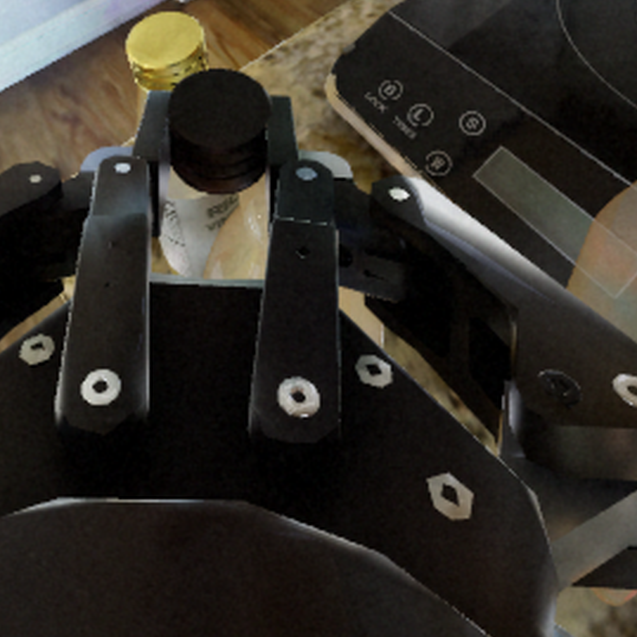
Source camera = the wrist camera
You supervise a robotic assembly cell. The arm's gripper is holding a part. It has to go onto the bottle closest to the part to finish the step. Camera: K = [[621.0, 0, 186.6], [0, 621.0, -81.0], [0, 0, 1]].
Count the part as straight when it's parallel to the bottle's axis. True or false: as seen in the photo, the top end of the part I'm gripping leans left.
False
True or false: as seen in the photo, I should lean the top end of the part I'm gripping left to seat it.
True
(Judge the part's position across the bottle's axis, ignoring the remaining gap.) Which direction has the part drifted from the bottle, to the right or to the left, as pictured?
It has drifted to the left.
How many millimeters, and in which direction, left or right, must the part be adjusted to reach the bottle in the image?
16 mm, right
